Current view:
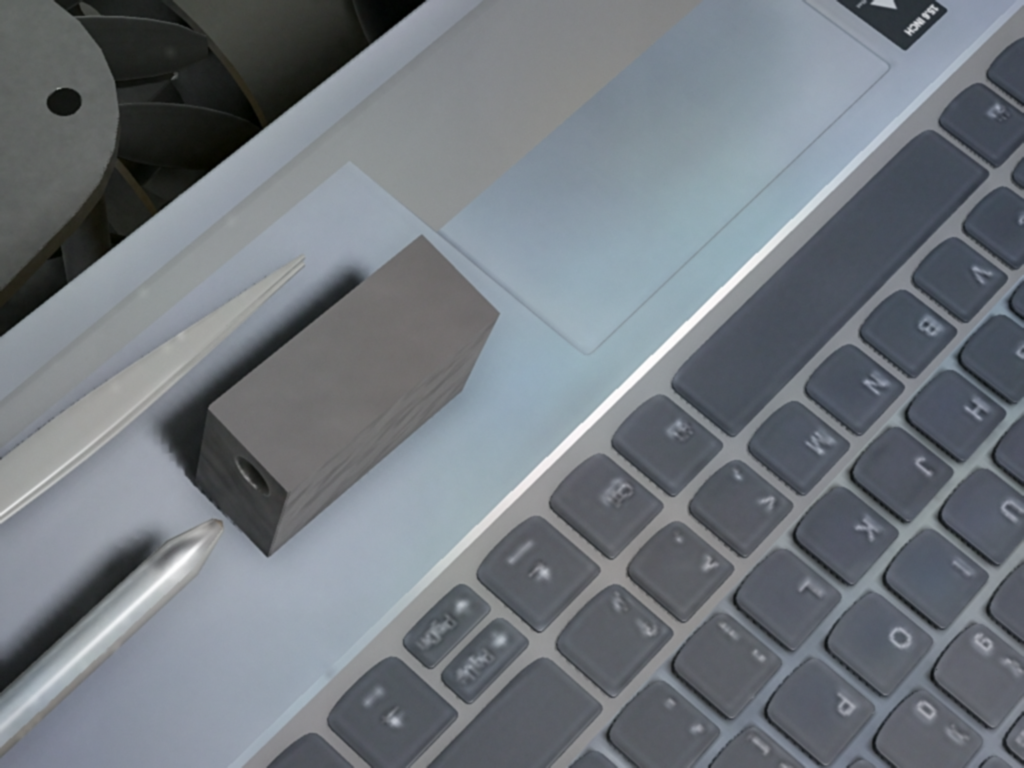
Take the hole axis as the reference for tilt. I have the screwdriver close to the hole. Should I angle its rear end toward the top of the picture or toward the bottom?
Top
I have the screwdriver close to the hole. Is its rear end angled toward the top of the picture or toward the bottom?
Bottom
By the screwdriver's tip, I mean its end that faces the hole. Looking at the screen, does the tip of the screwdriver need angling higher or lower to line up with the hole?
Lower
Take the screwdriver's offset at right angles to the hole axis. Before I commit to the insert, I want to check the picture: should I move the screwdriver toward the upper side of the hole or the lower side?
Move it toward the upper side in the picture.
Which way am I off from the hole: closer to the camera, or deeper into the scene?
Closer to the camera.
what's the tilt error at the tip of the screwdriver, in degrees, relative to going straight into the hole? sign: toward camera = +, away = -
+10°
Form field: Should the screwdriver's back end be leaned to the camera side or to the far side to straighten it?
The back end should be leaned 10° to the camera side.
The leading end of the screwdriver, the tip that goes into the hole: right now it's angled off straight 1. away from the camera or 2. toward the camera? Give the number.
2
